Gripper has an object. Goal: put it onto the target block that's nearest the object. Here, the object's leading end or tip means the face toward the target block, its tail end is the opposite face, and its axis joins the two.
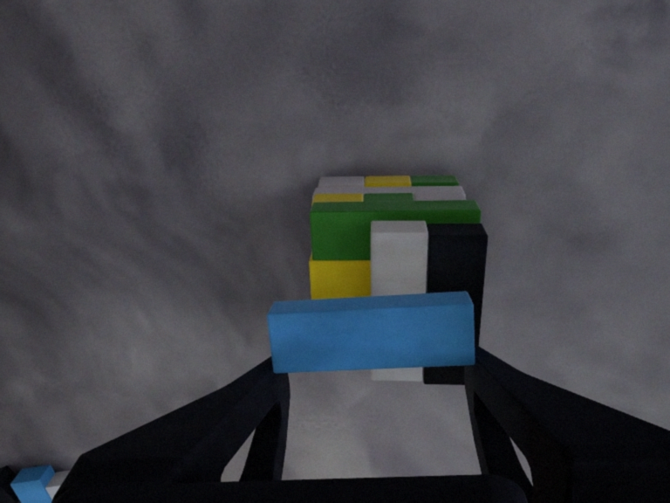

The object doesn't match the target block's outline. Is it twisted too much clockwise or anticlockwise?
anticlockwise

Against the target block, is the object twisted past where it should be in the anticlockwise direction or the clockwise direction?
anticlockwise

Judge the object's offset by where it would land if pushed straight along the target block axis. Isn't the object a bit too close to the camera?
Yes

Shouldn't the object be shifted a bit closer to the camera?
No

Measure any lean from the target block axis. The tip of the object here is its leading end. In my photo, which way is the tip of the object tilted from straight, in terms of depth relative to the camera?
Away from the camera

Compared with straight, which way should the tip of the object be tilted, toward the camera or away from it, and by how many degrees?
Toward the camera, 9°

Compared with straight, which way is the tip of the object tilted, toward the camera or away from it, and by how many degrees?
Away from the camera, 9°

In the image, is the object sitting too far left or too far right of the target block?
Right

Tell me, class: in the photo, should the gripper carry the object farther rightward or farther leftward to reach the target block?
It should carry it farther leftward.

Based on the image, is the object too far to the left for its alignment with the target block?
No
